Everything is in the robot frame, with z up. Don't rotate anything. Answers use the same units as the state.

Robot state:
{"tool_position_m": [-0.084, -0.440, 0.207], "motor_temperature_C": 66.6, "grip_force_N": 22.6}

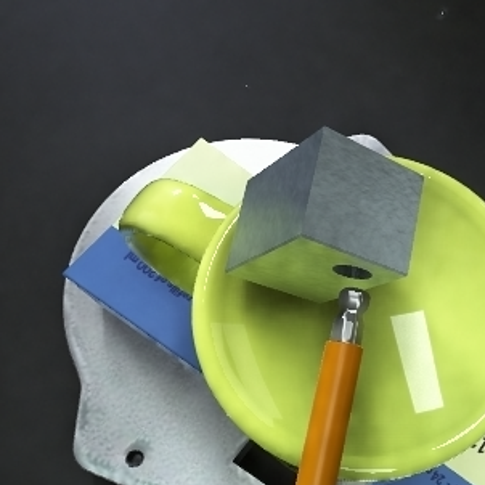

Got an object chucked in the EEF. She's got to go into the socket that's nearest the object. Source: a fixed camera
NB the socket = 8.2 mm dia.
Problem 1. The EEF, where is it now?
[-0.084, -0.440, 0.207]

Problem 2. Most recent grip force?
22.6 N
